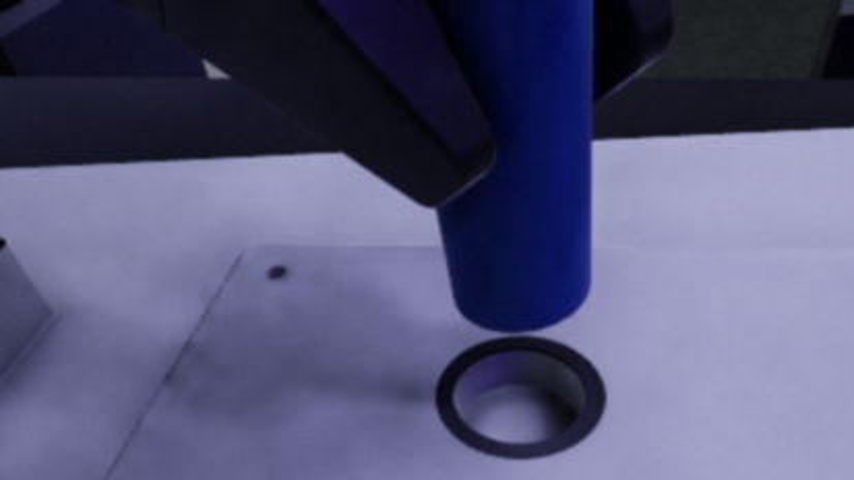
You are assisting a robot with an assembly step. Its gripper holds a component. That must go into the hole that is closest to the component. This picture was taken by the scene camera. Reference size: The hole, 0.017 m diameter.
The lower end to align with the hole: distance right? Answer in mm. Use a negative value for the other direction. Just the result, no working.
-0.5
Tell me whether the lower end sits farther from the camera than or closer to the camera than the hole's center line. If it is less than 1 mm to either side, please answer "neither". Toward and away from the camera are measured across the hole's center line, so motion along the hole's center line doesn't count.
farther
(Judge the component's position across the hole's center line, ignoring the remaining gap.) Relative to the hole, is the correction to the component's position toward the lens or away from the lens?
Toward the lens
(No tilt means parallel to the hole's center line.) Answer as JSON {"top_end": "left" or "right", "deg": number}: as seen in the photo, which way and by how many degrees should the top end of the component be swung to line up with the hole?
{"top_end": "right", "deg": 3}
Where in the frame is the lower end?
x=520, y=287
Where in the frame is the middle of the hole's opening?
x=517, y=392
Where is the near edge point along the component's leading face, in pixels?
x=521, y=335
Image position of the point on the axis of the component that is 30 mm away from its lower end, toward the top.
x=496, y=45
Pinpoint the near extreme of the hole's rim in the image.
x=518, y=443
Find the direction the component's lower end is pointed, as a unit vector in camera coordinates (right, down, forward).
[0.29, 0.64, 0.71]
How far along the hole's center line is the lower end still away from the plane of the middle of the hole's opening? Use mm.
15.3 mm
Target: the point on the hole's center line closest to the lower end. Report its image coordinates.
x=515, y=308
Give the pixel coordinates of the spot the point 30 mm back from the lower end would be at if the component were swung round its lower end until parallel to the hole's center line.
x=516, y=35
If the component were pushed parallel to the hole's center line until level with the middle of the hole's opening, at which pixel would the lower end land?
x=521, y=372
